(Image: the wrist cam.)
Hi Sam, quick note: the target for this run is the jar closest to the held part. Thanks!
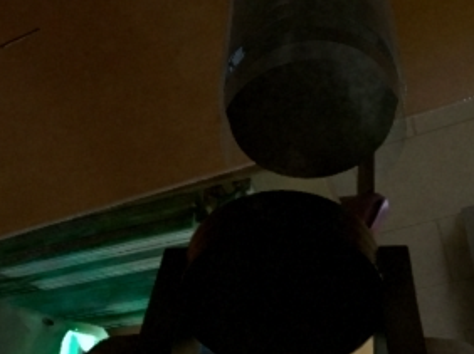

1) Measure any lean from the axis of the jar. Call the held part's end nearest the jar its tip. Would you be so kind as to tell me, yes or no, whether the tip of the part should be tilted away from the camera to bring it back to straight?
No
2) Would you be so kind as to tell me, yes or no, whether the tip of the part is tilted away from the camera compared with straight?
Yes
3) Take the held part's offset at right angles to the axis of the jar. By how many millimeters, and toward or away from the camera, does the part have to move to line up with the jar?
24 mm toward the camera.
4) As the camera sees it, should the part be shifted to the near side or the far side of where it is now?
the near side
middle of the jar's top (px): (311, 117)
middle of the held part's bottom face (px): (281, 269)
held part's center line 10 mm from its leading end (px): (281, 300)
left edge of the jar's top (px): (228, 120)
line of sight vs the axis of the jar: 38 degrees
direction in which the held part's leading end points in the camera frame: [0.05, -0.70, 0.71]
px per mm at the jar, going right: 4.6
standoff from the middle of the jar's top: 24 mm
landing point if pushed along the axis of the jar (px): (282, 195)
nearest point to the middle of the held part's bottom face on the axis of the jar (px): (313, 194)
